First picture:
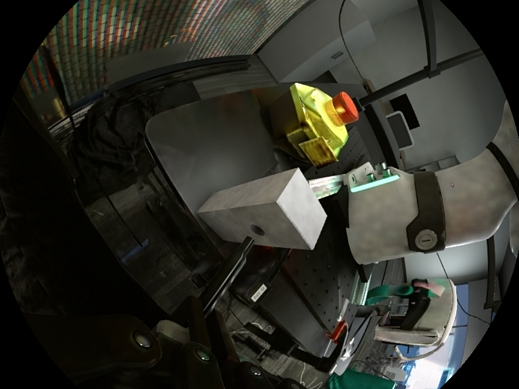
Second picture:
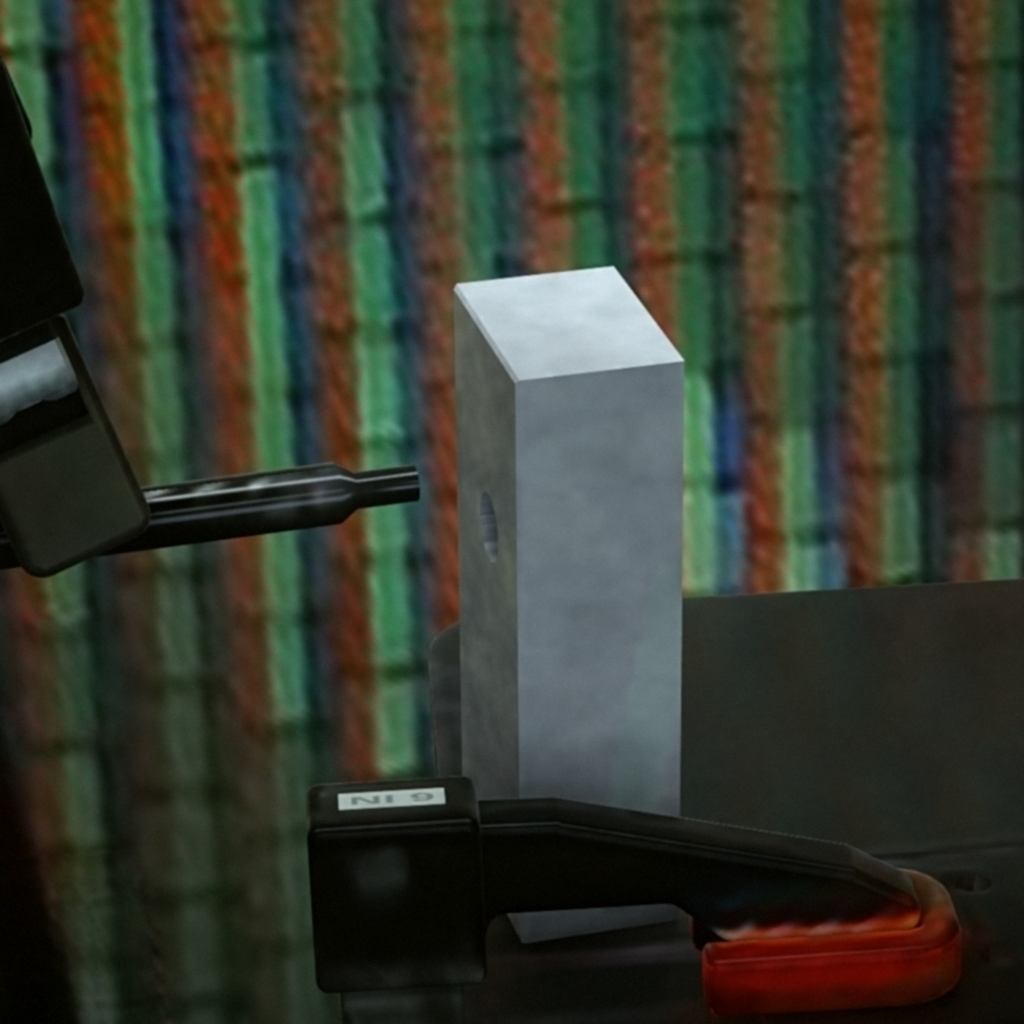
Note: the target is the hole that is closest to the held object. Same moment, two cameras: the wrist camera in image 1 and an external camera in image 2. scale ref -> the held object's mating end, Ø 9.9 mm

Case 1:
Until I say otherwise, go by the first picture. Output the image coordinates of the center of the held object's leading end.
(250, 239)
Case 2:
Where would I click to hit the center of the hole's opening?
(257, 230)
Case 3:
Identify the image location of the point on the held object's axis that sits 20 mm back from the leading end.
(231, 267)
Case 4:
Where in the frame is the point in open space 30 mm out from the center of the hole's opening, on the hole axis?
(231, 268)
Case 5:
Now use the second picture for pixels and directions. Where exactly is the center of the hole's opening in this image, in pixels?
(489, 526)
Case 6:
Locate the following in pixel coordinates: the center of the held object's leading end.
(415, 482)
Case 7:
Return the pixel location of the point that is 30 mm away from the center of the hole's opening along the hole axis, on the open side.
(306, 550)
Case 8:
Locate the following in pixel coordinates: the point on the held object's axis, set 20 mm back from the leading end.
(293, 498)
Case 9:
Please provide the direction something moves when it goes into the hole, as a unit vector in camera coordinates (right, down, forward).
[0.97, -0.12, 0.23]
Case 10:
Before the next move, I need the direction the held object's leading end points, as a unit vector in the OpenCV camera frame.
[0.96, -0.13, 0.23]
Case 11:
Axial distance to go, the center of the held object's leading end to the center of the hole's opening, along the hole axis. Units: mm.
11 mm
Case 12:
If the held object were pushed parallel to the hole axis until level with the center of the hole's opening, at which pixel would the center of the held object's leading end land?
(481, 474)
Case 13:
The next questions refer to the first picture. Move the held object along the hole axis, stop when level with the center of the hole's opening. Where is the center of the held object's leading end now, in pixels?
(260, 225)
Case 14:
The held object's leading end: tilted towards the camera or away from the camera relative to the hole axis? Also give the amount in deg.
0.5° towards
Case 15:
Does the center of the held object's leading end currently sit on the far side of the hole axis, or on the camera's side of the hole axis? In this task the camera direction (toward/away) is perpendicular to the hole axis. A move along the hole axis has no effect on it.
camera's side
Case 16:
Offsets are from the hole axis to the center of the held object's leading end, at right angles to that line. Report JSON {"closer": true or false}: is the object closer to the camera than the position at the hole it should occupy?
{"closer": true}
